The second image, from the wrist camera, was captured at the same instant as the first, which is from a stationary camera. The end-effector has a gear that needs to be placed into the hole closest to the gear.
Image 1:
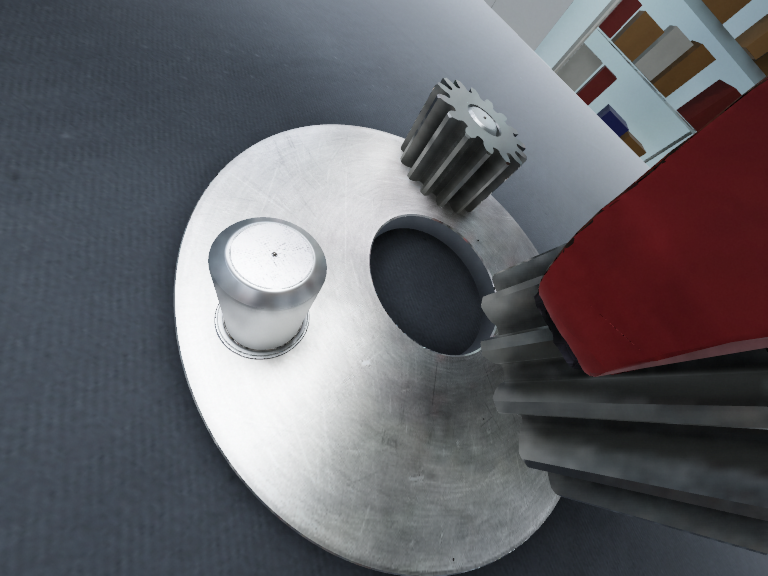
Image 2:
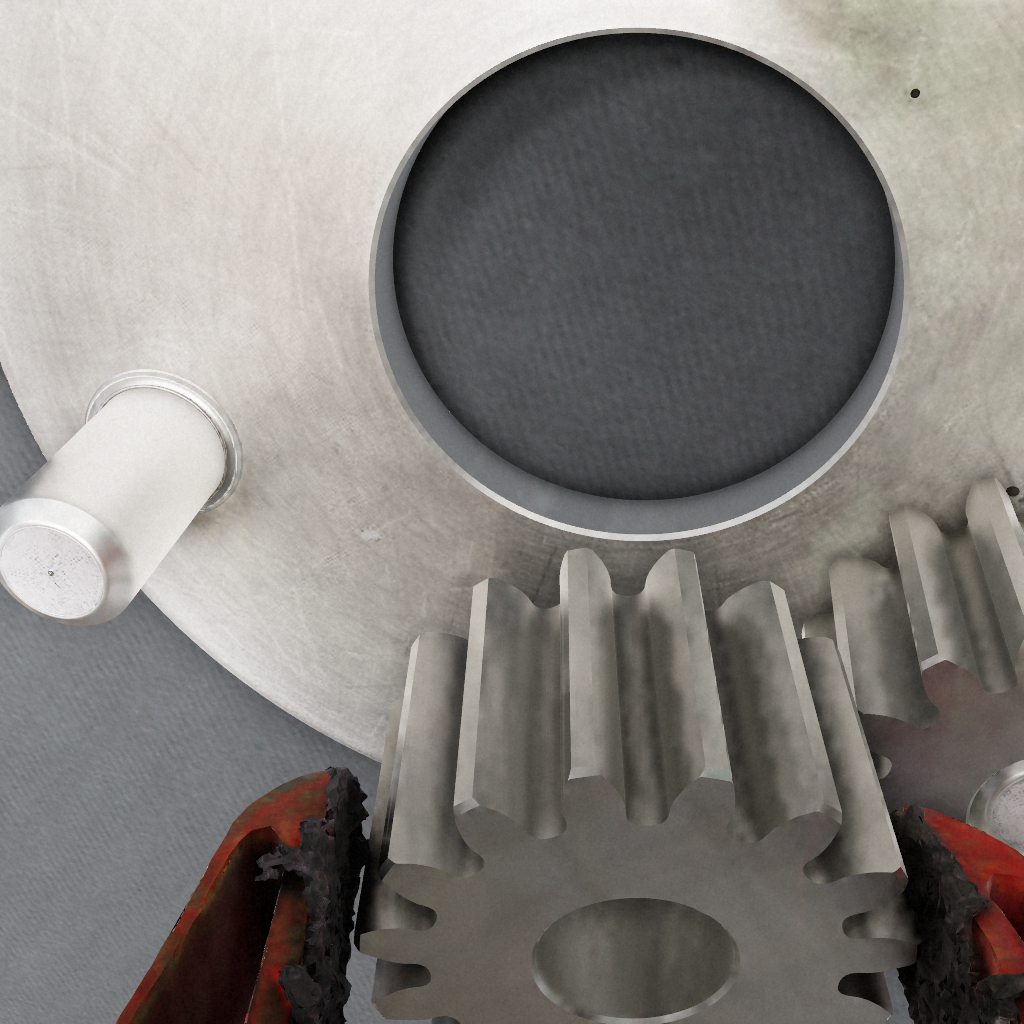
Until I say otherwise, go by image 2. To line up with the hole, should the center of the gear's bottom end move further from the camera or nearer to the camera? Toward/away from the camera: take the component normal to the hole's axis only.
nearer
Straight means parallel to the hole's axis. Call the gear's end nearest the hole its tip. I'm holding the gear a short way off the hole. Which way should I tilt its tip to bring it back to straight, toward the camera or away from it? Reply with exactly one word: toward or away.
away
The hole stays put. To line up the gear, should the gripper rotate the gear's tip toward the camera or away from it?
Rotate the tip 2° away from the camera.
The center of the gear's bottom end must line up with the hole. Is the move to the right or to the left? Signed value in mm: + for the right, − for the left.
-5
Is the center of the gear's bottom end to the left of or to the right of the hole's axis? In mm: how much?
right, 5 mm
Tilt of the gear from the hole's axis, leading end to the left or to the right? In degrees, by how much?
left, 8°
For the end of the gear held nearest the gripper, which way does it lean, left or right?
right
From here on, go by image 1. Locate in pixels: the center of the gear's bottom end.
[546, 364]
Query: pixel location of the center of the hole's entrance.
[440, 277]
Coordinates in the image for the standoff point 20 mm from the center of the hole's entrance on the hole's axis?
[487, 243]
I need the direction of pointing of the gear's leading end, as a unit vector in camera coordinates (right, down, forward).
[-0.55, 0.34, 0.76]
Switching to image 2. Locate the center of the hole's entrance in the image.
[629, 313]
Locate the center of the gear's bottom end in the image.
[619, 727]
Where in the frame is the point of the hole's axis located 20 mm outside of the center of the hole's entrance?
[610, 403]
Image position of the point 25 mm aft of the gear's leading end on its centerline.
[634, 963]
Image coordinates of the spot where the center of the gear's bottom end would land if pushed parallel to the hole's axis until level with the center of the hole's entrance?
[637, 585]
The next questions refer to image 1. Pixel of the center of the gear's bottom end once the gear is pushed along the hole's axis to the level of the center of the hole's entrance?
[465, 377]
